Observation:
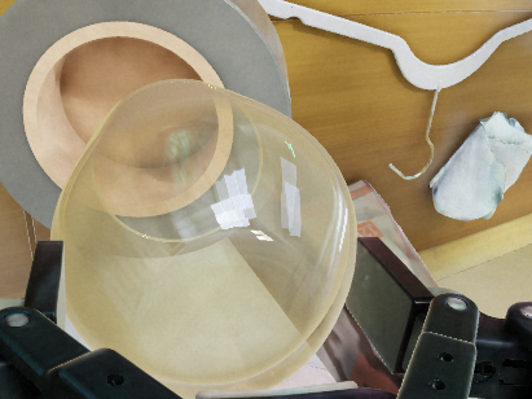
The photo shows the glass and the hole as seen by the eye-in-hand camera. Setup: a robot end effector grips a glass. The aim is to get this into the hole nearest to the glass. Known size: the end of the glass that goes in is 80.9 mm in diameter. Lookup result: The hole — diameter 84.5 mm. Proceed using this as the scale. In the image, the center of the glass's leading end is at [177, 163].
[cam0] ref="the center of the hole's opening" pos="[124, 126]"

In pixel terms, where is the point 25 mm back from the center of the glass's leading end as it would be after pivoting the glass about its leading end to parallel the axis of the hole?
[168, 196]
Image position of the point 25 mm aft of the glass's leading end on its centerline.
[186, 188]
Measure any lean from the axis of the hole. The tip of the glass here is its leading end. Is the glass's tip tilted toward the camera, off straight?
No.
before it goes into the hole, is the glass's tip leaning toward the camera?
no
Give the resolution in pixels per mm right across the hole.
2.2
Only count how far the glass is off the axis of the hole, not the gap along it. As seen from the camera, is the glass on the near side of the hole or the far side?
near
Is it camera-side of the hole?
Yes.
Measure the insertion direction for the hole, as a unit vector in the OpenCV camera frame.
[0.21, -0.52, 0.83]
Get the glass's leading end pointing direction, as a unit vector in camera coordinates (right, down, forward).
[-0.03, -0.40, 0.92]
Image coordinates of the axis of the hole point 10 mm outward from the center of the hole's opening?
[120, 135]
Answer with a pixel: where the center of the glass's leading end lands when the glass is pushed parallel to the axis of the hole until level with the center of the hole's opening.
[187, 127]
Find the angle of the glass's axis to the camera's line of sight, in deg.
22
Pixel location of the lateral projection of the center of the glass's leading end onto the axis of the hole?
[107, 162]
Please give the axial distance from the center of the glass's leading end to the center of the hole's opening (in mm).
34.7
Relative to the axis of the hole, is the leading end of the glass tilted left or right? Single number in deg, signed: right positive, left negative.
-11
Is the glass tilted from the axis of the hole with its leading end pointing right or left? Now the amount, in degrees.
11° left
